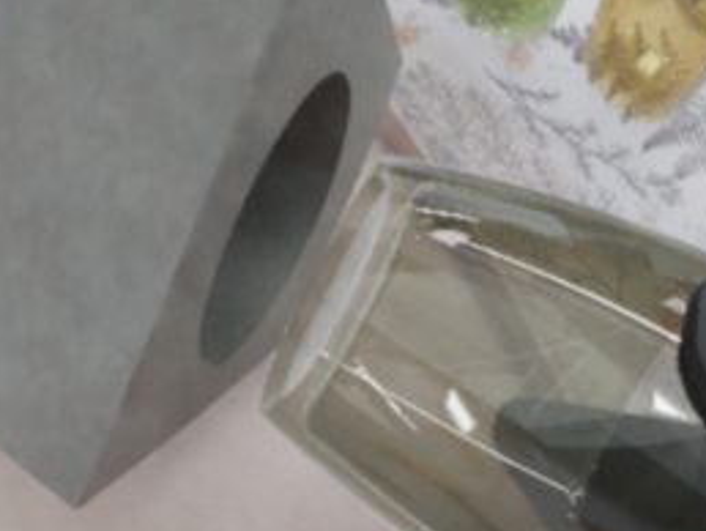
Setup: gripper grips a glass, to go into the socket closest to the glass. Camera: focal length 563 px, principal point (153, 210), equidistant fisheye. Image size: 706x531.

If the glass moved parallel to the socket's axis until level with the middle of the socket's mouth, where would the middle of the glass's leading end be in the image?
(254, 250)
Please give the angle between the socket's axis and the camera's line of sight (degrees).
78 deg
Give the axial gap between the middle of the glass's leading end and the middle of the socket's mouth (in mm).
16.4 mm
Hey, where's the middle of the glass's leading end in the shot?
(329, 288)
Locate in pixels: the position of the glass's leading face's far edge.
(344, 291)
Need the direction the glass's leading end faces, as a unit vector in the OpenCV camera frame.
[-0.80, -0.40, 0.45]
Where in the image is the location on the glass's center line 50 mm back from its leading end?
(561, 403)
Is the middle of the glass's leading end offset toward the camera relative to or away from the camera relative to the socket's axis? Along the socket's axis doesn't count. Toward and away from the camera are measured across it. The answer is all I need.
toward
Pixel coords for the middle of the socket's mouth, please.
(285, 225)
